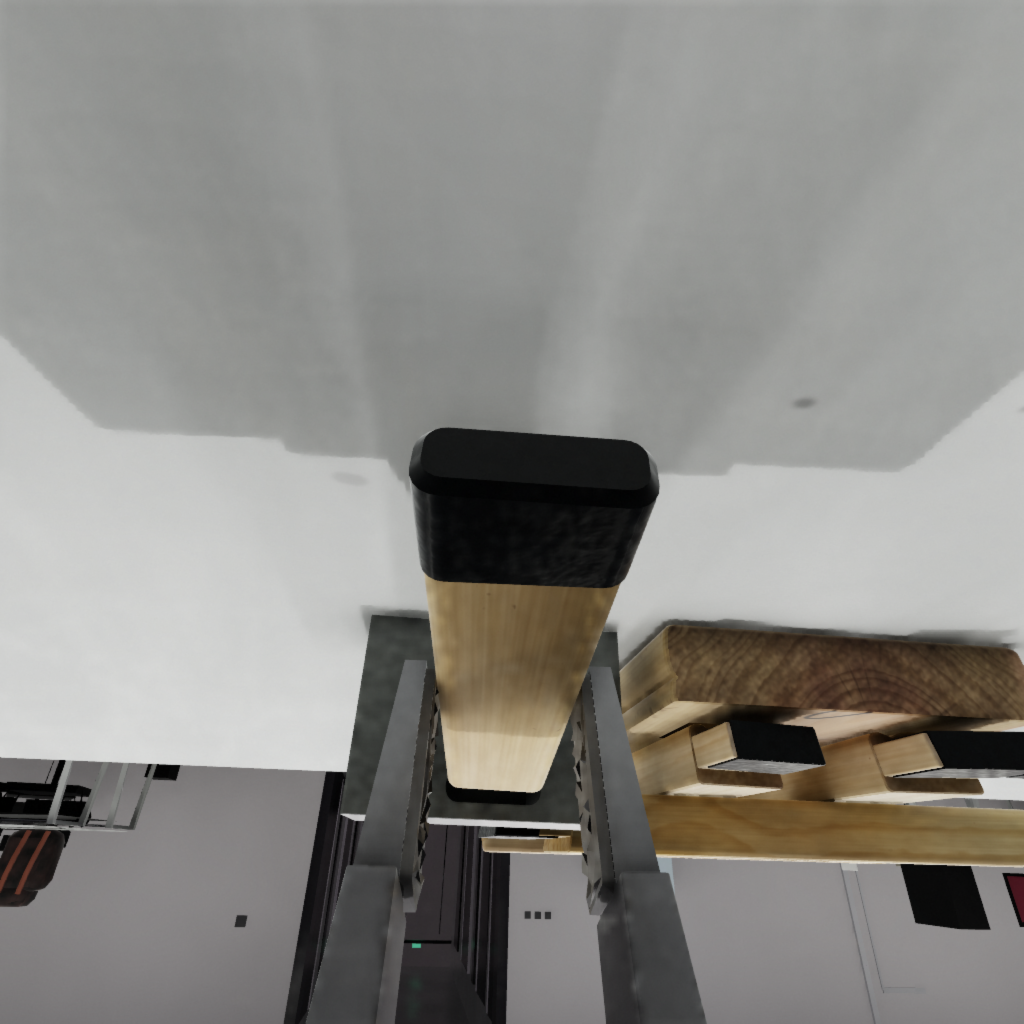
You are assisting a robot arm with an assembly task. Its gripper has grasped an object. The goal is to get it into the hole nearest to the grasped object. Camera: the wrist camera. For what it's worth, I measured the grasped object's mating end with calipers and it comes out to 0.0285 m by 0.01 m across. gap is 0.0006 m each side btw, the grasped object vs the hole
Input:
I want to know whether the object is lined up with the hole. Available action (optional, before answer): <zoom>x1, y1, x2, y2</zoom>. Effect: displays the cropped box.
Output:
<zoom>430, 640, 660, 870</zoom>
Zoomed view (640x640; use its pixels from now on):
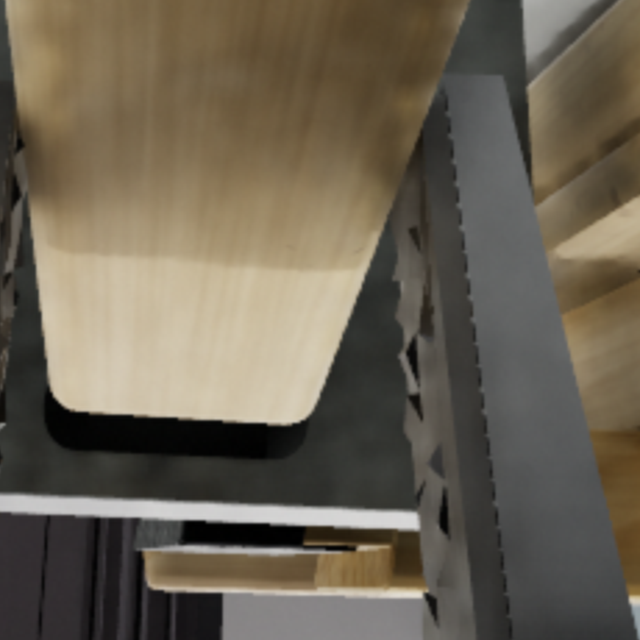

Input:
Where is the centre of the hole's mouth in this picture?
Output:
(177, 399)

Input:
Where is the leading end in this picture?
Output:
(184, 372)

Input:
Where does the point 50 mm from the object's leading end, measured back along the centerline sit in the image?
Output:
(204, 210)

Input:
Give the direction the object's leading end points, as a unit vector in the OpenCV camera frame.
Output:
[-0.05, 0.61, 0.79]

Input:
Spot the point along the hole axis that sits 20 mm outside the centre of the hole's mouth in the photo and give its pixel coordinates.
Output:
(195, 379)

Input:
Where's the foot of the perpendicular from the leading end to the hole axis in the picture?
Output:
(186, 389)

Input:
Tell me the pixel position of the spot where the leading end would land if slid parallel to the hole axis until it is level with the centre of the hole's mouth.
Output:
(175, 383)

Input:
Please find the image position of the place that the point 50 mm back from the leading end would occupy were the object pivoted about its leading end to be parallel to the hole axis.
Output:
(242, 299)

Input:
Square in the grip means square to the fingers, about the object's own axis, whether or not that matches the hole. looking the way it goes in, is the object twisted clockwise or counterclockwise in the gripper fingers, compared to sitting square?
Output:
clockwise

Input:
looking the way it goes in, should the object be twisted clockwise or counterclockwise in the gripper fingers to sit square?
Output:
counterclockwise

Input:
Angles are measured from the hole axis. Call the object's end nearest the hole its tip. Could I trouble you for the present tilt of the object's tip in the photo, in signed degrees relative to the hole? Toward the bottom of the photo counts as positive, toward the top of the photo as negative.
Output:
+8°

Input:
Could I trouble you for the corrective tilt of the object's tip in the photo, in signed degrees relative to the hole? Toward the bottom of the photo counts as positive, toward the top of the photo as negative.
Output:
-8°

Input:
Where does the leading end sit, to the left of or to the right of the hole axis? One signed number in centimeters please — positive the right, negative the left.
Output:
-0.03

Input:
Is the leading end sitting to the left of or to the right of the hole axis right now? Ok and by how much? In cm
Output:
left, 0.03 cm

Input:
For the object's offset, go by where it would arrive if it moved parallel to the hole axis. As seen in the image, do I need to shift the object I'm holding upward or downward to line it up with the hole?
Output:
downward

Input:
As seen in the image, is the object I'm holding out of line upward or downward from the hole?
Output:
upward

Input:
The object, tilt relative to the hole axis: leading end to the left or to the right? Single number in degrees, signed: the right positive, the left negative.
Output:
+3

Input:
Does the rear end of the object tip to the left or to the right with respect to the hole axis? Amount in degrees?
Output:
left, 3 degrees

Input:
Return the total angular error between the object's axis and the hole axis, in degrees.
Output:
9 degrees
